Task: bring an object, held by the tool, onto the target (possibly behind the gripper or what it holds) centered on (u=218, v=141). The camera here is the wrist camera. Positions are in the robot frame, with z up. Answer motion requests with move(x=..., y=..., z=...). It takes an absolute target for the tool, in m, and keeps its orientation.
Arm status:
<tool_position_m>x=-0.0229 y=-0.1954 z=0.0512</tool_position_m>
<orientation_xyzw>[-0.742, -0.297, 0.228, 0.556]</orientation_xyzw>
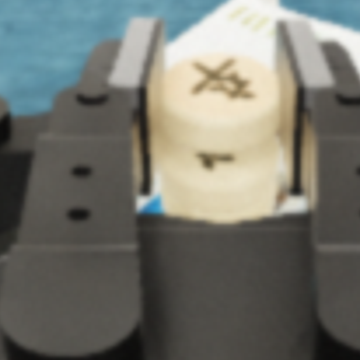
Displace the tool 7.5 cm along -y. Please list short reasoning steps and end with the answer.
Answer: Now at x=-0.0229 y=-0.1954 z=0.0512
Move by x=0.0000 y=-0.0750 z=0.0000
x: -0.0229 + 0.0000 = -0.0229
y: -0.1954 - 0.0750 = -0.2704
z: 0.0512 + 0.0000 = 0.0512
Answer: move(x=-0.0229, y=-0.2704, z=0.0512)

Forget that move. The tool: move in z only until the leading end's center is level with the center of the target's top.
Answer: move(x=-0.0229, y=-0.1954, z=0.0485)
